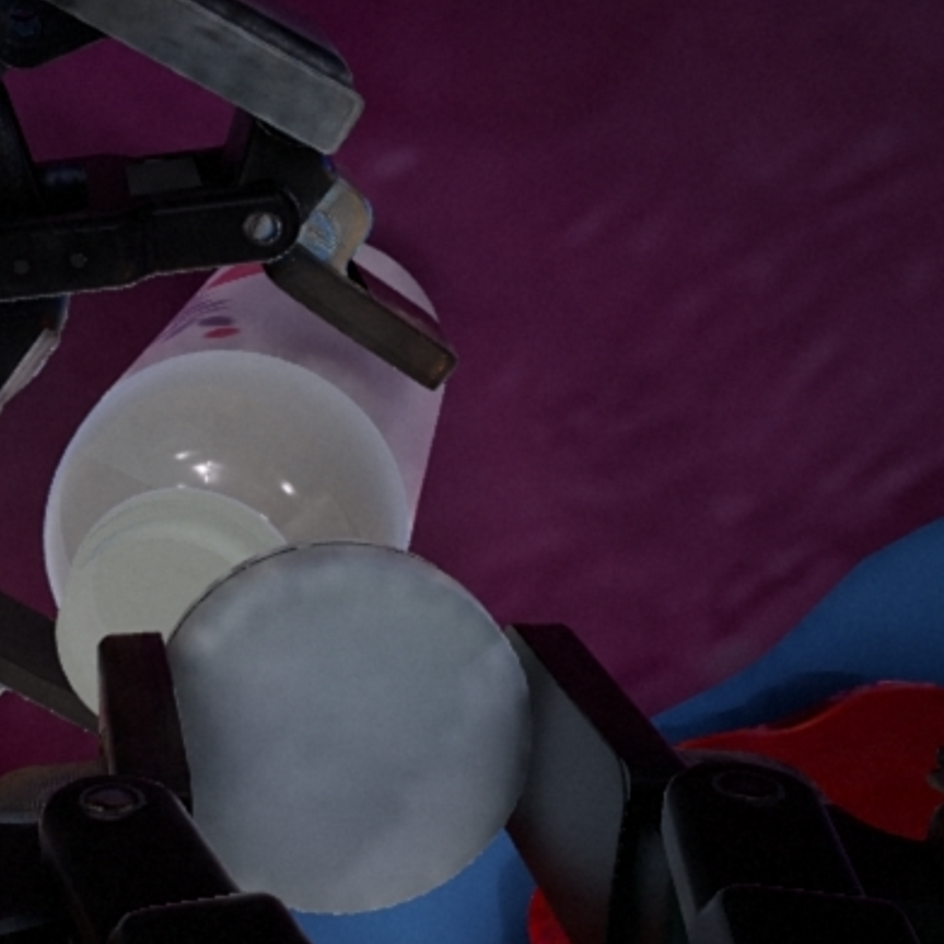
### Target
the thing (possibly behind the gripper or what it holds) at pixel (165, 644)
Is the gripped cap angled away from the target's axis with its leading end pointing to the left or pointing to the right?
Left
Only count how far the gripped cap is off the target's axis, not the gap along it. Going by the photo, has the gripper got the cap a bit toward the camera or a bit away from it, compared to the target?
A bit toward the camera, 30.3 mm.
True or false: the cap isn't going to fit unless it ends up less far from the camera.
False
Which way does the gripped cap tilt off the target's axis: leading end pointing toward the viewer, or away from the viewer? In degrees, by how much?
11 degrees away
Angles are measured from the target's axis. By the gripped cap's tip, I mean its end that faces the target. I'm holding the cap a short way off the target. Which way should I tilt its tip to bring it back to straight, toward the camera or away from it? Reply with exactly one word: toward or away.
toward
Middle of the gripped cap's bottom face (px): [327, 710]
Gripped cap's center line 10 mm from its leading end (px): [341, 743]
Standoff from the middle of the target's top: 61.8 mm
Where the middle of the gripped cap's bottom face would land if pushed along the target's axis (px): [373, 521]
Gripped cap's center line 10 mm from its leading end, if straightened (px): [317, 753]
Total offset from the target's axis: 37.7 mm
